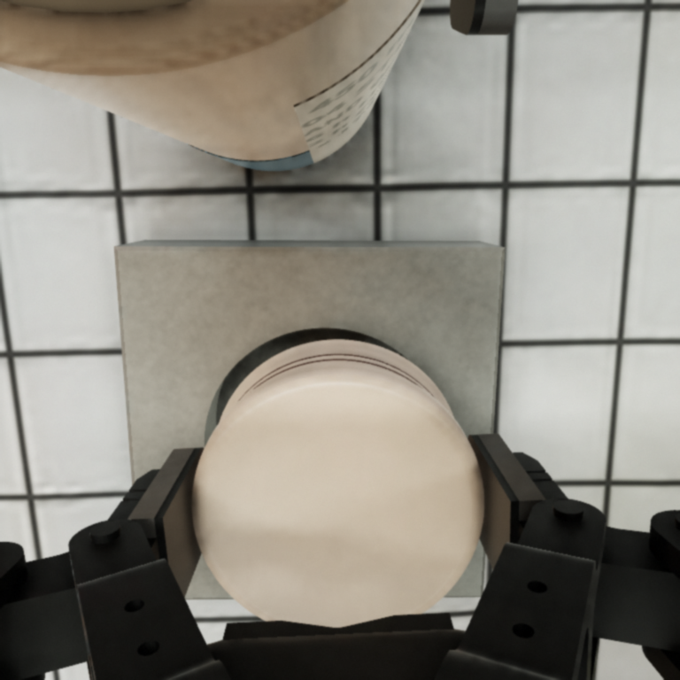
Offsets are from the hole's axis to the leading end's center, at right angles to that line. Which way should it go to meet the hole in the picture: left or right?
Left
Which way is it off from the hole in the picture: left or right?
Right
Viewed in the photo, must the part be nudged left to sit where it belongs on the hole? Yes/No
Yes
